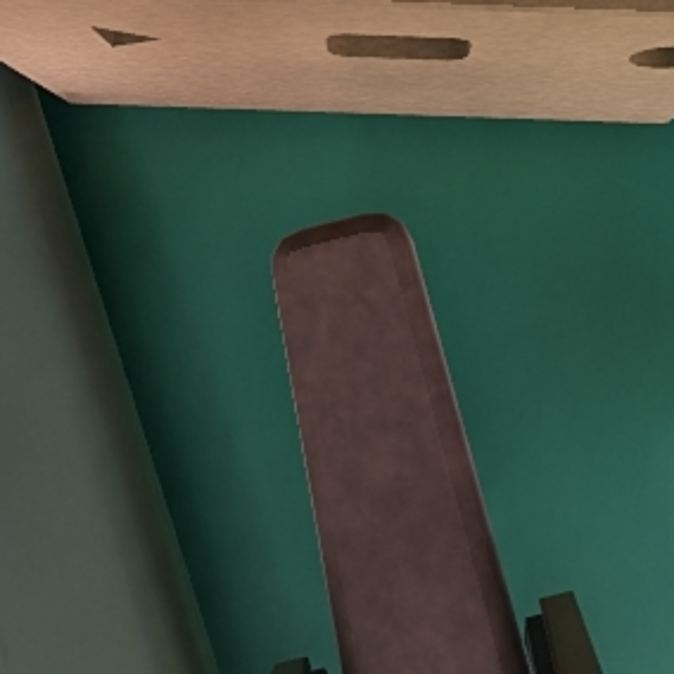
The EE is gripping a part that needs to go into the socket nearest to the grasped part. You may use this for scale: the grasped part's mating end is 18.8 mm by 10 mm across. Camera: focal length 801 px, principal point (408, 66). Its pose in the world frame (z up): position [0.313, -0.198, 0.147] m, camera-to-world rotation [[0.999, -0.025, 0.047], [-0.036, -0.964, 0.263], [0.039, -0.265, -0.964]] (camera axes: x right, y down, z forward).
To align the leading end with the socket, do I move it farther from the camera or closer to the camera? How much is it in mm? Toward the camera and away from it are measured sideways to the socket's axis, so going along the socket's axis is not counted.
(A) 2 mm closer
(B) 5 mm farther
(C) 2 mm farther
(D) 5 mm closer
D
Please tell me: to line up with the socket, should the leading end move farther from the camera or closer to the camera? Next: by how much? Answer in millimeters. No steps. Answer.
closer, 5 mm
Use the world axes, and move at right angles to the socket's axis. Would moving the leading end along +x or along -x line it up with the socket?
+x
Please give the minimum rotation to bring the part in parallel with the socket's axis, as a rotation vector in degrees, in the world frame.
[-1, 0, -15]
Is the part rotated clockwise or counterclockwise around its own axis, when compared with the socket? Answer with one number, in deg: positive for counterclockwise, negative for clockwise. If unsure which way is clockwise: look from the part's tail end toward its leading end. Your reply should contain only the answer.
7.4
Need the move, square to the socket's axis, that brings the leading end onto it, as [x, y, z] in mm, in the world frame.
[7.5, -0.5, 4.4]
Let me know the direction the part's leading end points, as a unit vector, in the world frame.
[-0.20, 0.98, 0.02]
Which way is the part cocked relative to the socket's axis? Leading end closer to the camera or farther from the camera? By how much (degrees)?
closer, 0.7 degrees
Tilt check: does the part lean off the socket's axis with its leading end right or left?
left
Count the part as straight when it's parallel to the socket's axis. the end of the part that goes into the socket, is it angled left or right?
left
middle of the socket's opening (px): (398, 47)
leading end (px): (335, 221)
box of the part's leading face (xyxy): [270, 205, 395, 236]
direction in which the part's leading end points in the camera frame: [-0.24, -0.94, 0.23]
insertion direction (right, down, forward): [0.03, -0.96, 0.27]
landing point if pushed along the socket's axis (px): (343, 55)
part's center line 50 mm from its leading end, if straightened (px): (313, 660)
